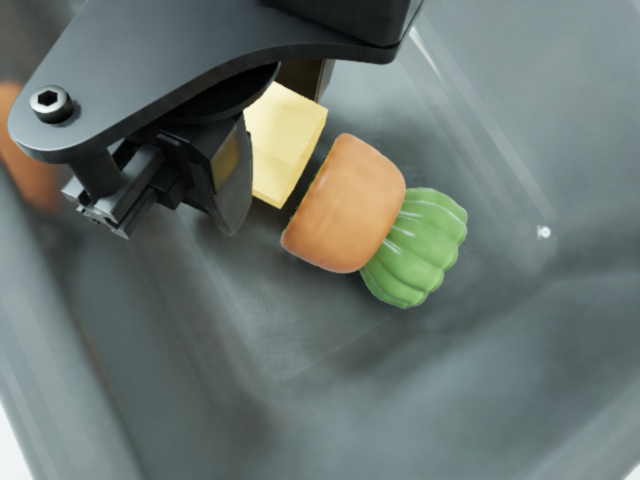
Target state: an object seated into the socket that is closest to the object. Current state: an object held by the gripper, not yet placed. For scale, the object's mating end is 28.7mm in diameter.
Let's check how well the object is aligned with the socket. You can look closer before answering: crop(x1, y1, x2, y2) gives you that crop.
crop(120, 80, 360, 320)
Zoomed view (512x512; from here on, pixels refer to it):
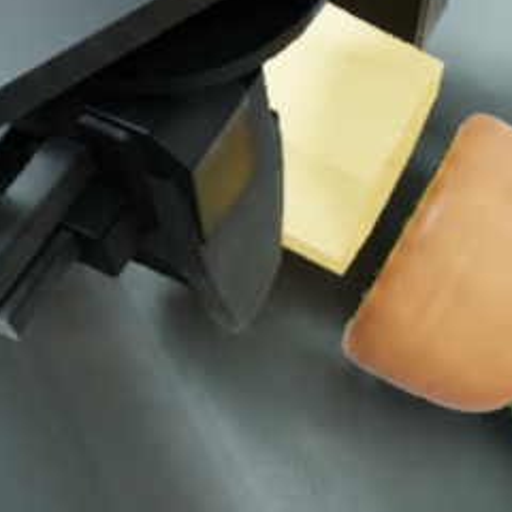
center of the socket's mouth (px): [403, 229]
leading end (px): [392, 172]
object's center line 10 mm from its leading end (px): [323, 138]
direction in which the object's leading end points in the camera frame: [0.89, 0.45, 0.02]
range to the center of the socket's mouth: 13.0 cm
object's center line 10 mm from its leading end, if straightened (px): [325, 134]
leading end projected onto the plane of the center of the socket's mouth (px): [424, 191]
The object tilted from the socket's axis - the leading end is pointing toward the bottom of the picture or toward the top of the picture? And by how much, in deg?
up, 3 degrees
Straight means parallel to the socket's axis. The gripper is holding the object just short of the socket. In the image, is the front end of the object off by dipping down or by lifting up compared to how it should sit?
up
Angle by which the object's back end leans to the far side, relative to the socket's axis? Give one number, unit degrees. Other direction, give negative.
4
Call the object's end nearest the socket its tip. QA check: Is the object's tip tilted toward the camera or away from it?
The tip is tilted 4° toward the camera.
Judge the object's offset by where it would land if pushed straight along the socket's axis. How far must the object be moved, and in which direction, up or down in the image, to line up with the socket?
5.6 mm down
